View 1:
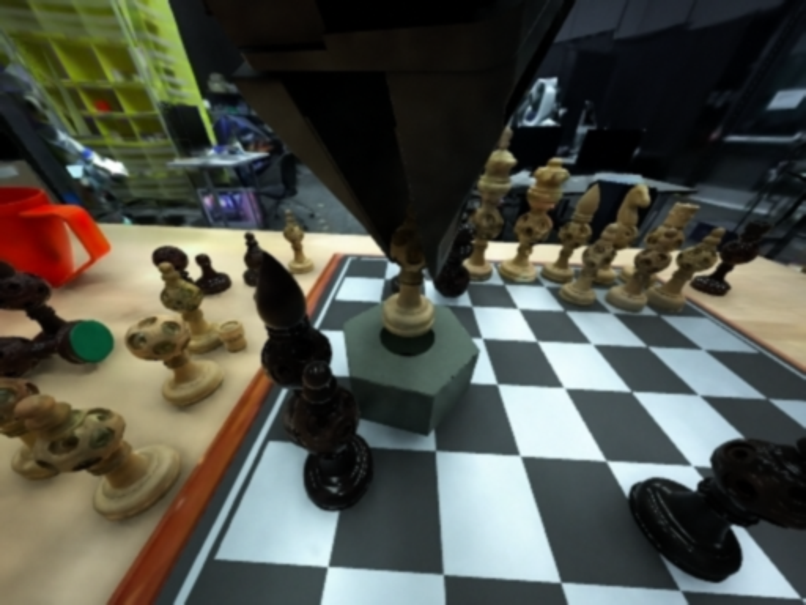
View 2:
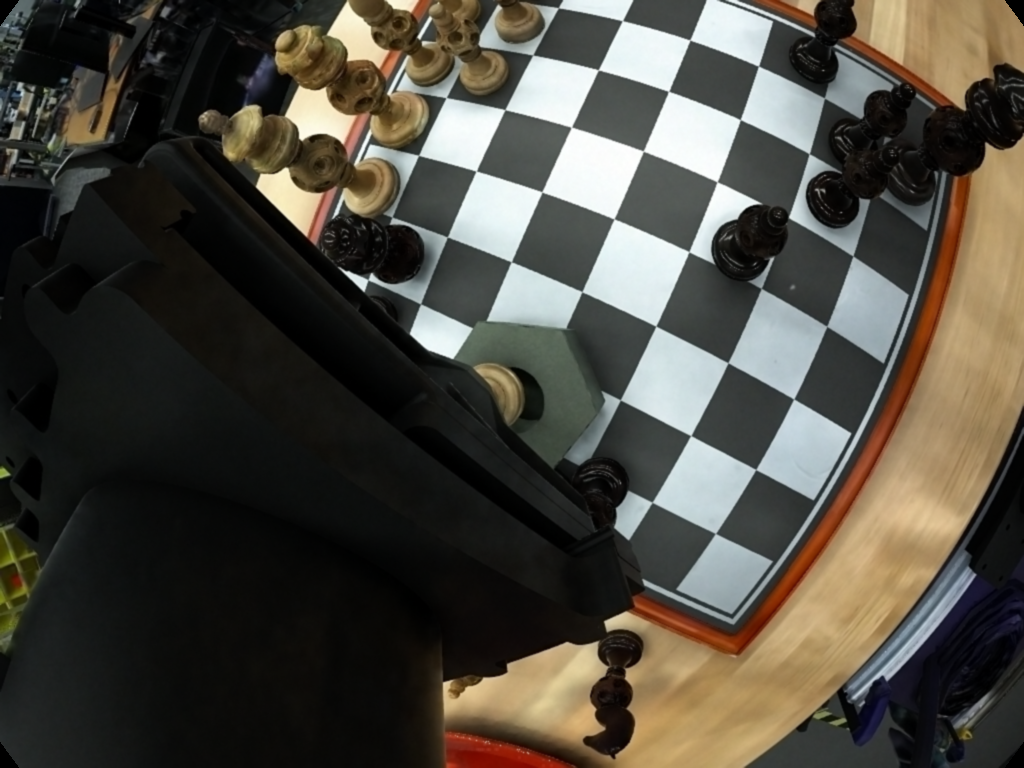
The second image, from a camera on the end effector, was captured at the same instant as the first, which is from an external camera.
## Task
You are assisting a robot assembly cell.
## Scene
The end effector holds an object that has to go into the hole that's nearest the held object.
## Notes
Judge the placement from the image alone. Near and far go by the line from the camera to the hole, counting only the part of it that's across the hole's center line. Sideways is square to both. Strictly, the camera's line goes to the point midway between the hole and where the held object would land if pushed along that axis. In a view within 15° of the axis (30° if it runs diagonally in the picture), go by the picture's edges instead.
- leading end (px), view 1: (408, 320)
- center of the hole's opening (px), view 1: (407, 335)
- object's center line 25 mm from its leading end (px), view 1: (410, 281)
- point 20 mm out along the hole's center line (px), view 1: (409, 305)
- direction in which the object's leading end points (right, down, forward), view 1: [-0.04, 0.81, 0.58]
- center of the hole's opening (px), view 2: (511, 400)
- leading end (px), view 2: (494, 395)
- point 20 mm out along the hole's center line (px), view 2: (496, 408)
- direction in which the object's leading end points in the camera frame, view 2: [0.30, -0.12, 0.95]
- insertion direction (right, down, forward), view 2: [0.30, -0.12, 0.95]
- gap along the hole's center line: 5 mm
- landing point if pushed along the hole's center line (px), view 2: (497, 393)
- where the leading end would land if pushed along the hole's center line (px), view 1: (407, 327)
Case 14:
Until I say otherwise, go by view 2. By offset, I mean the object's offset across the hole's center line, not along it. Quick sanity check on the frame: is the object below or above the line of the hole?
Above
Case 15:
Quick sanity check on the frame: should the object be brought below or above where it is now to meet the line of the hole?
Below
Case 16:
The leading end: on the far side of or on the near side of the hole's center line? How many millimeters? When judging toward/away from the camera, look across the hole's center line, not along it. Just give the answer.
4 mm to the far side
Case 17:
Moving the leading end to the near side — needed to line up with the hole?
yes
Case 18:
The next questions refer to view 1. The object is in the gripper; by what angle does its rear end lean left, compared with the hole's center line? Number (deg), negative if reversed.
-0.6
